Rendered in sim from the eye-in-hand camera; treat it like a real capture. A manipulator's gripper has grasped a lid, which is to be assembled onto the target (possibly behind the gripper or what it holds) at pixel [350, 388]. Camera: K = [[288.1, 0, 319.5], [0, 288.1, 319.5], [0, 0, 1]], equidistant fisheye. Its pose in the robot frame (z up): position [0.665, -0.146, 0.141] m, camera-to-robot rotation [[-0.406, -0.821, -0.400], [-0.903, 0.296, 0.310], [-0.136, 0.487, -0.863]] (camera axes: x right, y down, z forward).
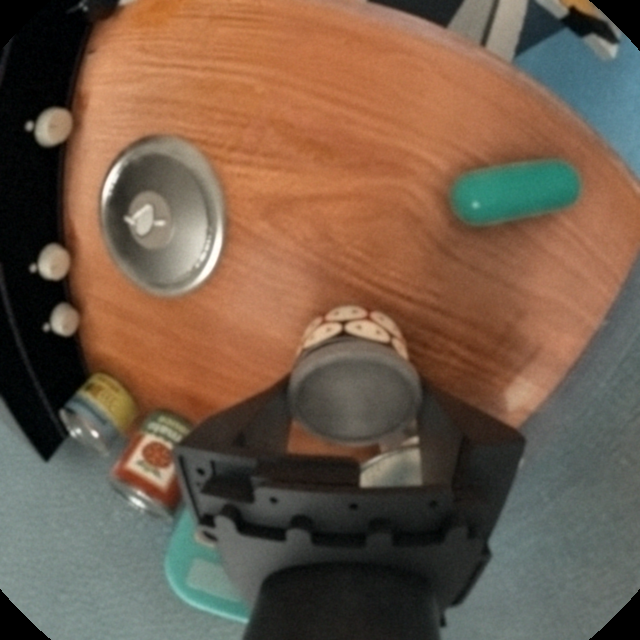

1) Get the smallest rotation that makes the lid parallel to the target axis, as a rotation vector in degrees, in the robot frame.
[-2, 1, 0]
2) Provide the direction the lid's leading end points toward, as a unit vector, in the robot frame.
[0.02, 0.04, -1.00]
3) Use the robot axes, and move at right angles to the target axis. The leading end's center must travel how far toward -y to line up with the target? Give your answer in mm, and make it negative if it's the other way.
-1
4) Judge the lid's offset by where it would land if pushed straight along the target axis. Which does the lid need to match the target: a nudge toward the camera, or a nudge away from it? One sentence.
It needs a nudge toward the camera.
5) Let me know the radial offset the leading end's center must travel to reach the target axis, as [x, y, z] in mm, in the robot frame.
[2.9, 1.4, 0.0]
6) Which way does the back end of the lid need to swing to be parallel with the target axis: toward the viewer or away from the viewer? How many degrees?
0.2° toward
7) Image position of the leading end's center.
(354, 394)
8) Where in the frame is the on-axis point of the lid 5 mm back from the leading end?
(354, 401)
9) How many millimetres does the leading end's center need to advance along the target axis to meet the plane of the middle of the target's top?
2 mm
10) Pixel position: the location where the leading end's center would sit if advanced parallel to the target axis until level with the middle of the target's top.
(354, 391)
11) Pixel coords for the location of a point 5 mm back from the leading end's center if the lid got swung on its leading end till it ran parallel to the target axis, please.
(354, 401)
